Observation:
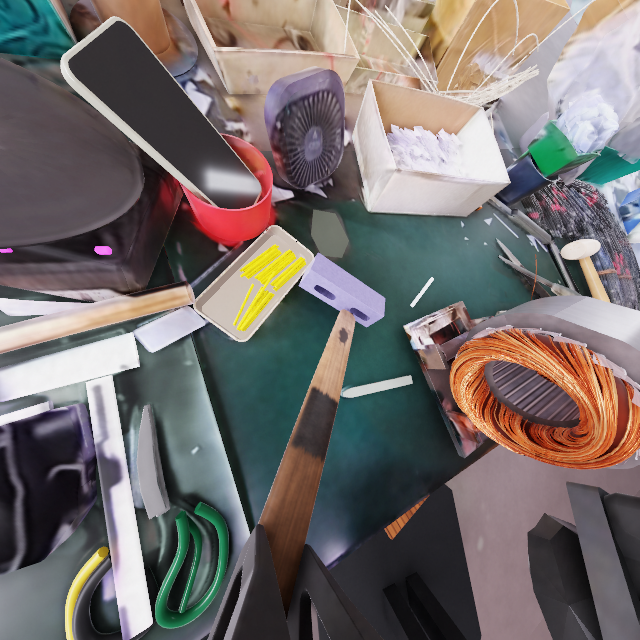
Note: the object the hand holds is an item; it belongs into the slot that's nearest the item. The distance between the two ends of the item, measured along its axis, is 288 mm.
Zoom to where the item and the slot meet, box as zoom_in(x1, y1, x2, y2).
zoom_in(300, 300, 400, 400)
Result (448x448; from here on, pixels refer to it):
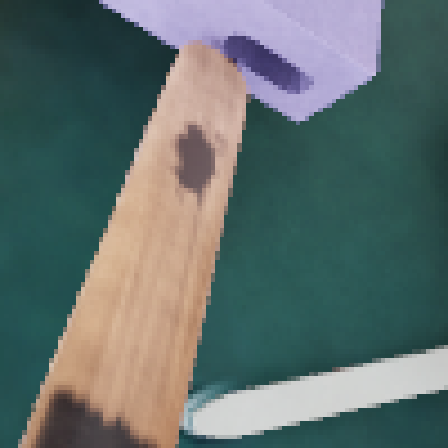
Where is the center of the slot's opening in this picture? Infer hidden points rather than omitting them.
(267, 64)
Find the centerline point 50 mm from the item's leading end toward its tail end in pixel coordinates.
(177, 193)
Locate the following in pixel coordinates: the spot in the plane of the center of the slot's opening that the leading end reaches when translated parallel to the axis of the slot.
(220, 53)
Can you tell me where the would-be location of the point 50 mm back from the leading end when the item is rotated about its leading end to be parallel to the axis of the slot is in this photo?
(185, 215)
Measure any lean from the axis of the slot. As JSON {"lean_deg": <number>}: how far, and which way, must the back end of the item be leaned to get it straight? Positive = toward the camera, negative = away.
{"lean_deg": -9}
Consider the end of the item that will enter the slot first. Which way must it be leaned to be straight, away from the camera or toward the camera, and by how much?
Toward the camera, 9°
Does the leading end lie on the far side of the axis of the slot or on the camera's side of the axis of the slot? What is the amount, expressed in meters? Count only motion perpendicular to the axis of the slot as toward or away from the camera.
Camera's side, 0.001 m
